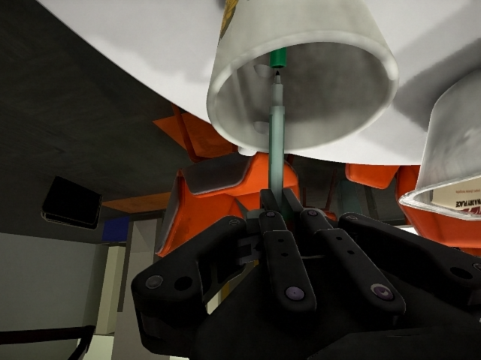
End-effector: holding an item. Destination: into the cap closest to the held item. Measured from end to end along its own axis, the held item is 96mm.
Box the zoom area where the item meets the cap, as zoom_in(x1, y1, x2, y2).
zoom_in(220, 40, 320, 140)
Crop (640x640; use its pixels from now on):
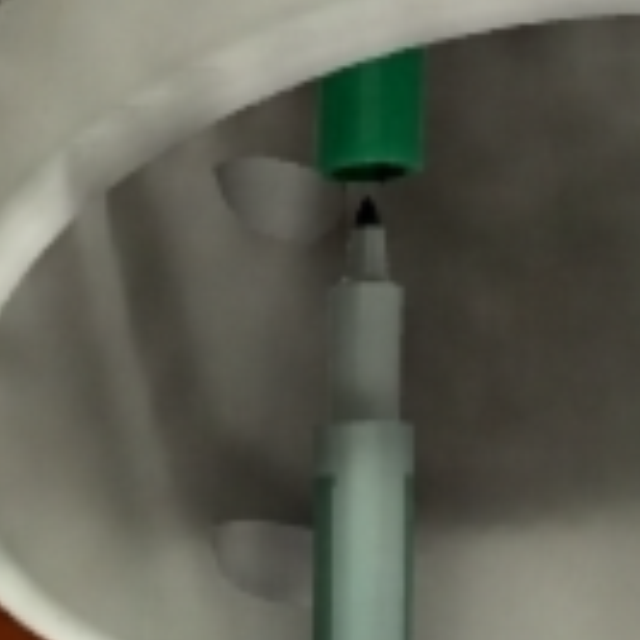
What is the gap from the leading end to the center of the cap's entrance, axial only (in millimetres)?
3 mm
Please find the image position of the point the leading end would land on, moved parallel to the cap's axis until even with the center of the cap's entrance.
[367, 168]
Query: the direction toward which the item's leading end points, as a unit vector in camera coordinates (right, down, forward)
[-0.01, -0.98, -0.20]
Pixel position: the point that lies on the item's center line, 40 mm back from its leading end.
[361, 613]
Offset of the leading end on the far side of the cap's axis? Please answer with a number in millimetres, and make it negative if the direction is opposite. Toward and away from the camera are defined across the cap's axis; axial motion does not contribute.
-2
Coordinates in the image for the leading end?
[367, 197]
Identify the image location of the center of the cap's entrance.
[368, 173]
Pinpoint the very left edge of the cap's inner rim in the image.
[331, 174]
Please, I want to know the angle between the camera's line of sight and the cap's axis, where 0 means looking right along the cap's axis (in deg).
77°
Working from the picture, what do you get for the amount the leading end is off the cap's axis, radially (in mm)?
2 mm
